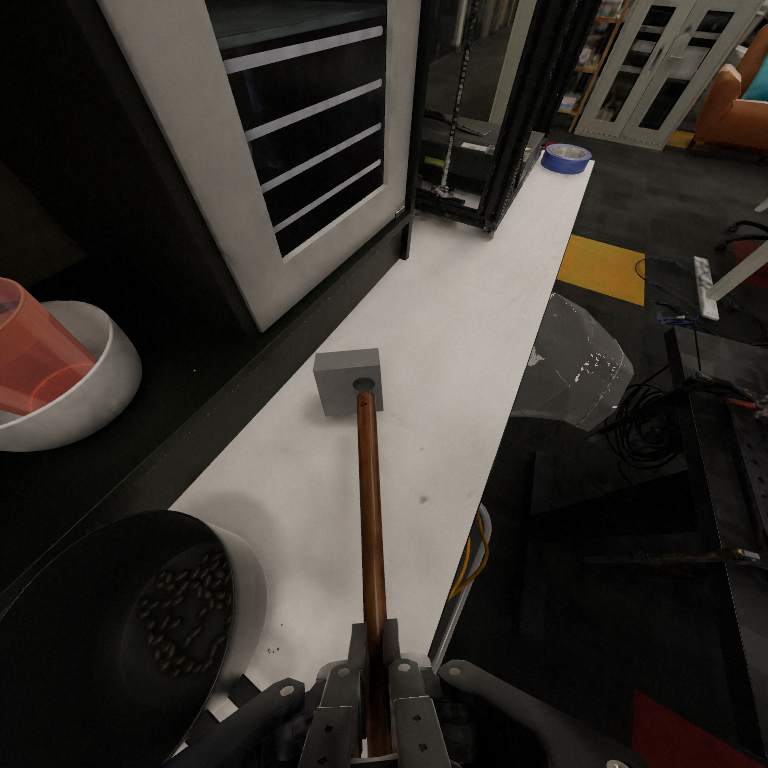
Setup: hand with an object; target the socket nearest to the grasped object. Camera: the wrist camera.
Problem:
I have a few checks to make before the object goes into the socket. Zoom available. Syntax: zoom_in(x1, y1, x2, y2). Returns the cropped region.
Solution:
zoom_in(320, 330, 450, 460)
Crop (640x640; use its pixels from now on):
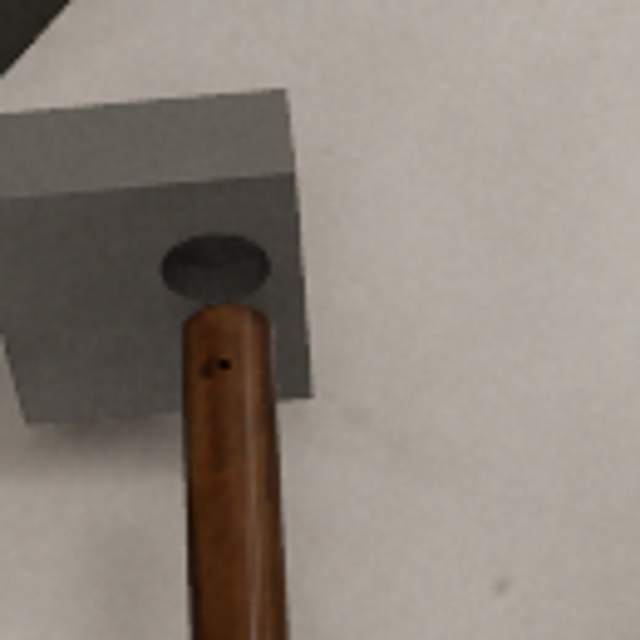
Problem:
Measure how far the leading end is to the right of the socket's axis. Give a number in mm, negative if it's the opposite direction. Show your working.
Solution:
Leading end at [226, 319], socket at [215, 269]
Gap along the axis ≈ 22.4 mm
Pushed straight in, it lands at [223, 241]
Its miss has a component of 8.9 px to the right
Scale that way ≈ 5.17 px/mm
Offset = 8.9 / 5.17 = 1.7 mm
=> 1.7
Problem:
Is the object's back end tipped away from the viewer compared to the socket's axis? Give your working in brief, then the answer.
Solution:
Leading end at [226, 319]
50 mm back along its center line: [236, 562]
If it were straight, that would be at [236, 538]
The difference has a component of 26.1 px away from the viewer
At about 4.13 px/mm, that's 26.1 / 4.13 = 6.3 mm
Its back end leans asin(6.3 / 50) = 7° that way, so its leading end points toward the viewer
=> Yes
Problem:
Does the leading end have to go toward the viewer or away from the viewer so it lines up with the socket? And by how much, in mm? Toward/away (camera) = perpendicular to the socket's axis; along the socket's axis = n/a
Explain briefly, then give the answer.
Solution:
Leading end at [226, 319], socket at [215, 269]
Gap along the axis ≈ 22.4 mm
Pushed straight in, it lands at [223, 241]
Its miss has a component of 27.0 px toward the viewer
Scale that way ≈ 3.99 px/mm
Offset = 27.0 / 3.99 = 6.8 mm
=> 6.8 mm away
